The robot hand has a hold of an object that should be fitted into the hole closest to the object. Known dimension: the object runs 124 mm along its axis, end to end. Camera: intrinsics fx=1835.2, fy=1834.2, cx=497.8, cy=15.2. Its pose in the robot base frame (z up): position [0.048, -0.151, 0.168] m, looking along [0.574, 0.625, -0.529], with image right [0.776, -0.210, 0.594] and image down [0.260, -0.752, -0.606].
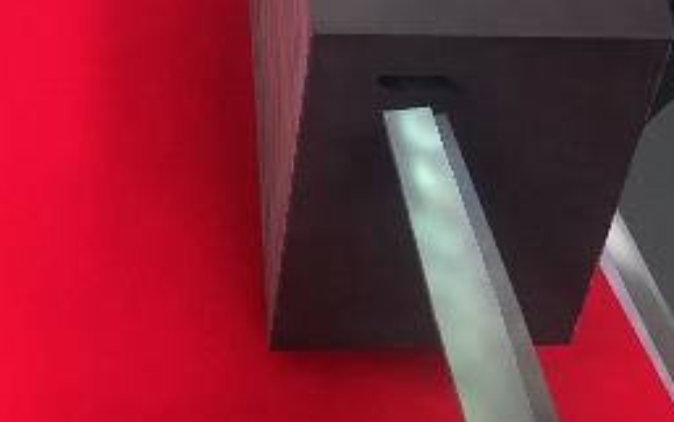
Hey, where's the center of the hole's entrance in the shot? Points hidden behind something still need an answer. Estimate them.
(423, 86)
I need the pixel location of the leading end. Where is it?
(413, 113)
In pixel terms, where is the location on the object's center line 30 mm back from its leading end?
(492, 361)
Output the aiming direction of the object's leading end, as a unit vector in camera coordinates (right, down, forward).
[-0.28, -0.75, 0.60]
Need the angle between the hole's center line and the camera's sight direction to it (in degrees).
49.1°
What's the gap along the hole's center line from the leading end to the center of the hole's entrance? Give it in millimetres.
5.0 mm
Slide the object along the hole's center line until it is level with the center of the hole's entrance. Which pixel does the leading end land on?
(408, 77)
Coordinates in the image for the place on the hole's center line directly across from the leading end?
(428, 121)
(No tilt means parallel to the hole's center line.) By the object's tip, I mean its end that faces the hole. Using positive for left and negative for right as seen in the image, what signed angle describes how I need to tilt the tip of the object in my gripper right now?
-8.2°
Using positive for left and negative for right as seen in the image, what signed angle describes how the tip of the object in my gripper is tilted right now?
8.2°
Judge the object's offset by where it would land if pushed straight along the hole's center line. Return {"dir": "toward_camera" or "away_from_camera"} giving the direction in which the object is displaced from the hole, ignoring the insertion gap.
{"dir": "toward_camera"}
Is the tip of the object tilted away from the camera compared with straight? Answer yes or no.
no
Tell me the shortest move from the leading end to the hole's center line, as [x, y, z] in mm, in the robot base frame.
[2.2, -0.2, -0.3]
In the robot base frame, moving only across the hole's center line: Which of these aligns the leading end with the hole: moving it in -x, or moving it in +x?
+x
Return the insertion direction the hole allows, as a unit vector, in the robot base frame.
[0.10, 1.00, 0.00]
